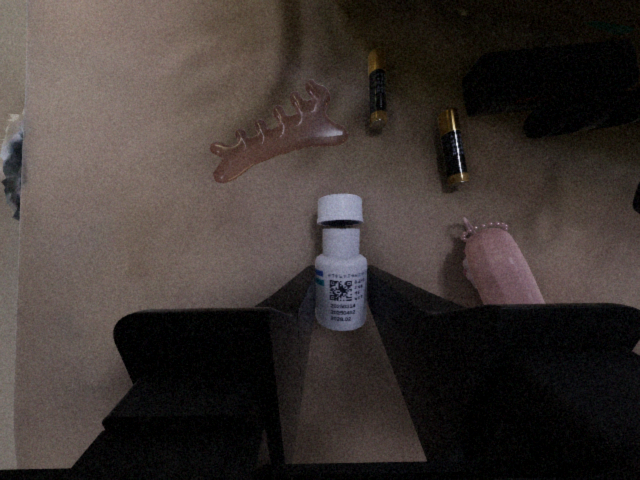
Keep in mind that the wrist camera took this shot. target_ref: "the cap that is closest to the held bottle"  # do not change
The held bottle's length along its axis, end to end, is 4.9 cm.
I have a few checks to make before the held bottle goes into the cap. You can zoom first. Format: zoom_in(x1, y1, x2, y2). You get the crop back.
zoom_in(250, 180, 430, 360)
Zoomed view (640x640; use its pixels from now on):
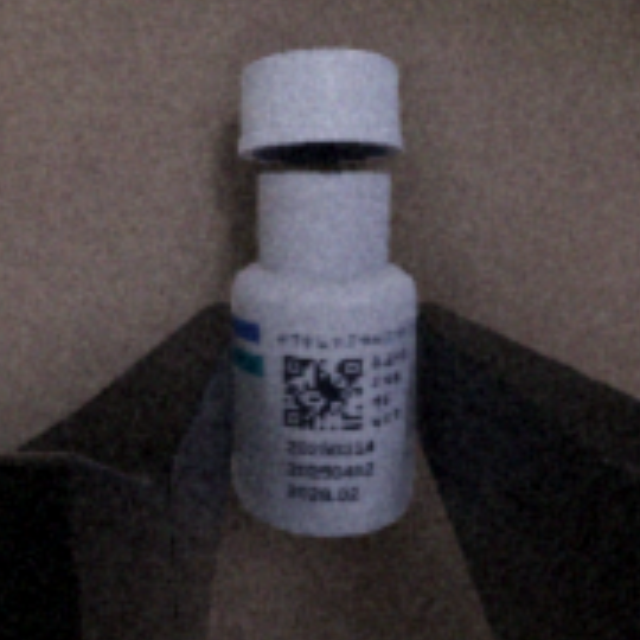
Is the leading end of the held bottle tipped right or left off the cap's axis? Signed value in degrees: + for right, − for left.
1
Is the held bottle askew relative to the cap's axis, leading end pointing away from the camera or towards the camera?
Towards
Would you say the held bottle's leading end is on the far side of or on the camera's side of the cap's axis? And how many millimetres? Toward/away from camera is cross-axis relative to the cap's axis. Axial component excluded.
Unclear from this view: probably between 9.0 mm to the camera's side and 7.0 mm to the far side. A closer look or another angle would help.
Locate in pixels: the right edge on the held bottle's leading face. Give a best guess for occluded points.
(389, 173)
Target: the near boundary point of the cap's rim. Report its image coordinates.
(319, 142)
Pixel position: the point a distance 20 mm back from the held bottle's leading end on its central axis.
(322, 309)
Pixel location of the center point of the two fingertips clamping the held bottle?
(305, 335)
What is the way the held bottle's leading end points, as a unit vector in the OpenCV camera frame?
[-0.01, -1.00, -0.08]
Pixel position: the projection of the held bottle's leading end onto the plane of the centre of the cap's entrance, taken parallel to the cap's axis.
(322, 149)
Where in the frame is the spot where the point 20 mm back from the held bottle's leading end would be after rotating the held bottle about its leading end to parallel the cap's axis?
(325, 312)
